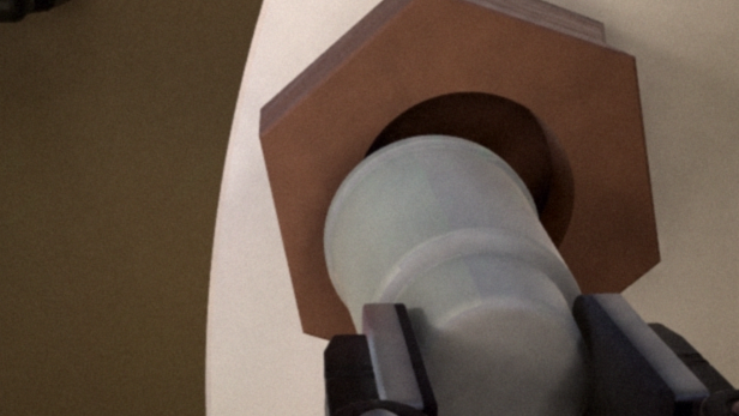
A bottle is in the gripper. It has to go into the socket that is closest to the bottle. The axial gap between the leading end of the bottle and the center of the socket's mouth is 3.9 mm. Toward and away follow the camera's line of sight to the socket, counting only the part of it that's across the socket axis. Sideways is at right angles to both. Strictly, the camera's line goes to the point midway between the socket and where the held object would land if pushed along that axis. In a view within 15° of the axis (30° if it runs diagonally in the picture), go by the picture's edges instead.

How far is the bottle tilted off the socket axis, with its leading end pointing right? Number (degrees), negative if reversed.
0
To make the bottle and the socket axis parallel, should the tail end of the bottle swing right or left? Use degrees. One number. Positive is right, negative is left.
0
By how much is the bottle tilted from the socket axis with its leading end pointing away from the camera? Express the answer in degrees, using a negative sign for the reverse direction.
0
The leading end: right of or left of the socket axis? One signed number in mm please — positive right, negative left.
-10
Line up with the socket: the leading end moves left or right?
right
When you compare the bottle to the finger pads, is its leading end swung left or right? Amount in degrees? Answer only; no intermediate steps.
0°
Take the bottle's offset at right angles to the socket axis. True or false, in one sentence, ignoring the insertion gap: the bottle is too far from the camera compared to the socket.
True, it is too far from the camera.
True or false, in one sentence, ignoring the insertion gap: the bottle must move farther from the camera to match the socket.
False, it must not move farther from the camera.
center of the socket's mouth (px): (463, 200)
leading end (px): (429, 237)
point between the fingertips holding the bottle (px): (486, 351)
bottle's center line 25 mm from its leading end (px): (449, 278)
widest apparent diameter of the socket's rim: 223 px
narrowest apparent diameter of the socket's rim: 208 px
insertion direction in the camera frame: [-0.01, -0.26, 0.97]
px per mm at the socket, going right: 4.6
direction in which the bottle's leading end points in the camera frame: [-0.02, -0.26, 0.97]
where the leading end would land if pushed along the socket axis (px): (426, 231)
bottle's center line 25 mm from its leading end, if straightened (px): (448, 278)
